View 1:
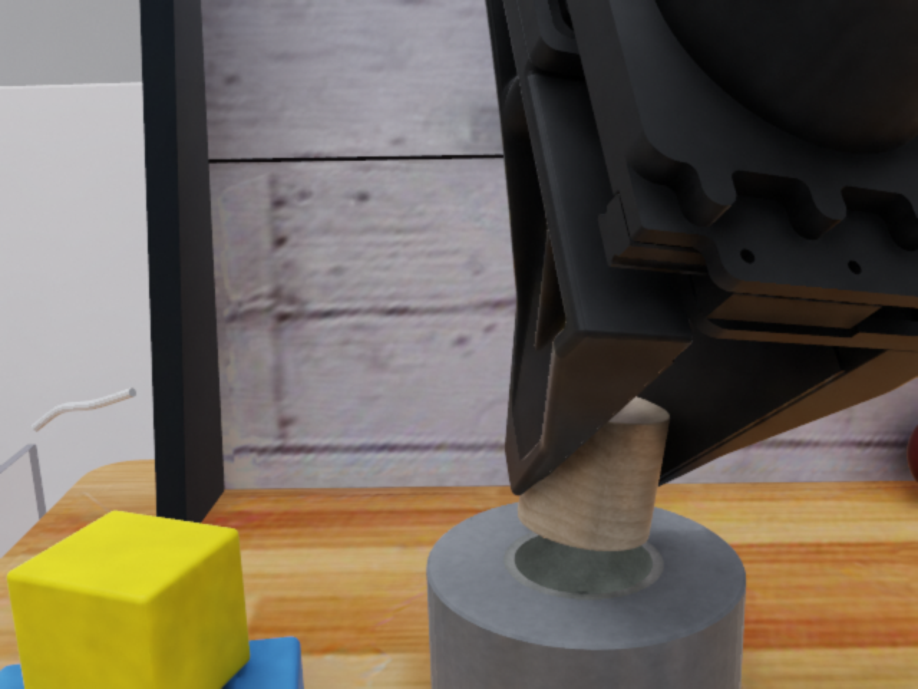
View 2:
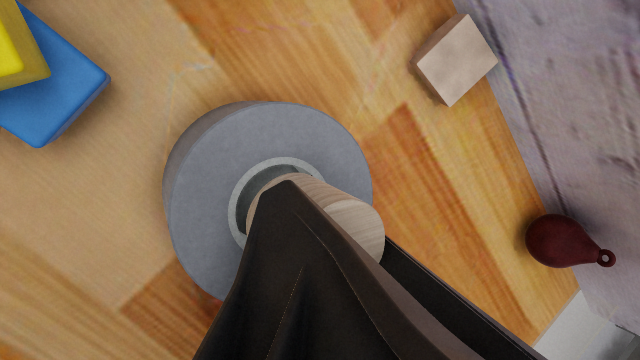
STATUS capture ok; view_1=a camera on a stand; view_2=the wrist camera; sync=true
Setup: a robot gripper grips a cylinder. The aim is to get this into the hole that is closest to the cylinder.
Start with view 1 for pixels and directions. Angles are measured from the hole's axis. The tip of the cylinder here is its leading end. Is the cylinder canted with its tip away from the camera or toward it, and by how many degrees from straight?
Tip toward the camera, 4°
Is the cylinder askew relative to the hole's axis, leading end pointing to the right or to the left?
Left
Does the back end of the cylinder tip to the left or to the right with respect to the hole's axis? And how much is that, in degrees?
9° right
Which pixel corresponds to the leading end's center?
x=582, y=523
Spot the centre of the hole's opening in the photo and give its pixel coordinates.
x=582, y=559
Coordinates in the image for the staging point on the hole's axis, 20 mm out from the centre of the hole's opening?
x=583, y=479
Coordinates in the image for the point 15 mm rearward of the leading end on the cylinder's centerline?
x=592, y=462
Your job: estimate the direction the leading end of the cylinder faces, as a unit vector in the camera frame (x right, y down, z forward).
[-0.13, 0.97, 0.19]
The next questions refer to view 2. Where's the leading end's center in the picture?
x=290, y=217
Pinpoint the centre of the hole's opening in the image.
x=282, y=210
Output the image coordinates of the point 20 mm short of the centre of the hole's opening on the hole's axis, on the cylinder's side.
x=303, y=227
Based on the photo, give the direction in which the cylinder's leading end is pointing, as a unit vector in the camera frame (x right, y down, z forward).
[-0.53, -0.26, 0.81]
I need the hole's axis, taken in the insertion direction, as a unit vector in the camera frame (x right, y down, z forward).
[-0.41, -0.19, 0.89]
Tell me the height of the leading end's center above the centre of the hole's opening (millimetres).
9.2
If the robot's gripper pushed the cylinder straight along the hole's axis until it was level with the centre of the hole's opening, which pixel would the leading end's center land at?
x=280, y=210
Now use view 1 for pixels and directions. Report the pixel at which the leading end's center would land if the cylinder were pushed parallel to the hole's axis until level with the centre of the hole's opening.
x=582, y=560
